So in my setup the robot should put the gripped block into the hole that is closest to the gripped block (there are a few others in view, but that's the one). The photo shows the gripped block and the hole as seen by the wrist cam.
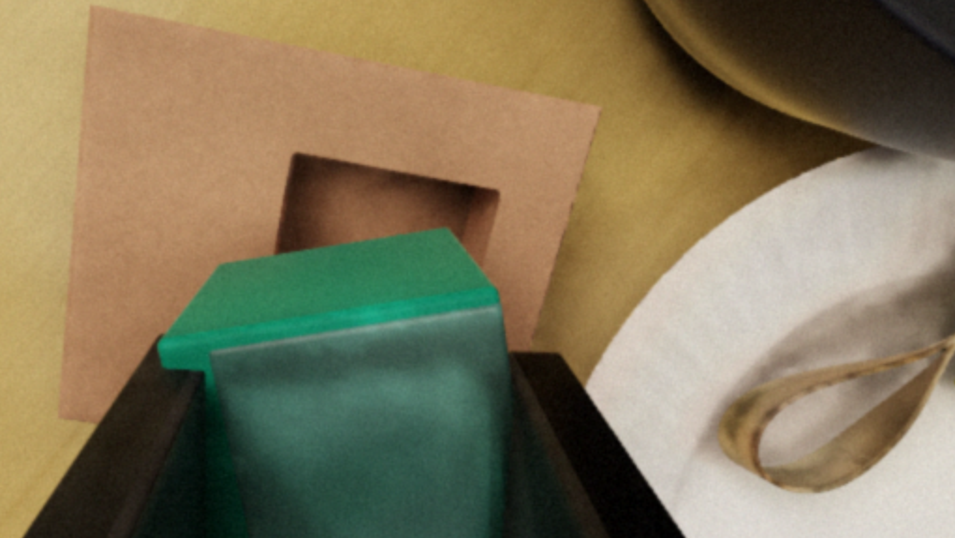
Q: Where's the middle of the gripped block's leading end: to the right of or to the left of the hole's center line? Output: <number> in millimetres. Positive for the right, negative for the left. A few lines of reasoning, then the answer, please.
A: Leading end at (352, 357), hole at (376, 274)
Gap along the axis ≈ 18.2 mm
Pushed straight in, it lands at (350, 302)
Its miss has a component of 29.2 px to the left
Scale that way ≈ 5.58 px/mm
Offset = 29.2 / 5.58 = 5.2 mm
Answer: -5.2
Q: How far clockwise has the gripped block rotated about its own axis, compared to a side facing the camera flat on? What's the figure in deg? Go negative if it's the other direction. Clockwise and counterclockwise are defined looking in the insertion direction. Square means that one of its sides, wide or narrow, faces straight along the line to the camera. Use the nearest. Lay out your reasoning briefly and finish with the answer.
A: Across its leading end, its midline runs from (241, 375) to (465, 340)
Square to the camera, that would run from (239, 361) to (466, 354)
So it's rolled about 8° anticlockwise
Answer: -8
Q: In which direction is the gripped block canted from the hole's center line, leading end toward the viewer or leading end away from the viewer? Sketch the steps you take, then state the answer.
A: Leading end at (352, 357)
20 mm back along its center line: (355, 446)
If it were straight, that would be at (357, 457)
The difference has a component of 11.1 px toward the viewer
At about 7.85 px/mm, that's 11.1 / 7.85 = 1.4 mm
Its rear end leans asin(1.4 / 20) = 4° that way, so its leading end points away from the viewer
Answer: away
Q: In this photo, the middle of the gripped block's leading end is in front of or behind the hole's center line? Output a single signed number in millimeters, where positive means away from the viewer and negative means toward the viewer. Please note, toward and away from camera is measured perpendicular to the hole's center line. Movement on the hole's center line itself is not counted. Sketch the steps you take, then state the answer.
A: Leading end at (352, 357), hole at (376, 274)
Gap along the axis ≈ 18.2 mm
Pushed straight in, it lands at (350, 302)
Its miss has a component of 25.7 px away from the viewer
Scale that way ≈ 5.19 px/mm
Offset = 25.7 / 5.19 = 5.0 mm
Answer: 5.0
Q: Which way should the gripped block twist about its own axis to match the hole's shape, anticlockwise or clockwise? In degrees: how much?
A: 20° clockwise
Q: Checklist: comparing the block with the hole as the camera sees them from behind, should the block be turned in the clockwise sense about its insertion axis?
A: Yes
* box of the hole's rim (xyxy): [256, 151, 503, 383]
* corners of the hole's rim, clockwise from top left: (291, 151), (503, 191), (451, 383), (256, 352)
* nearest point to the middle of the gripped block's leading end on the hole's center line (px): (385, 323)
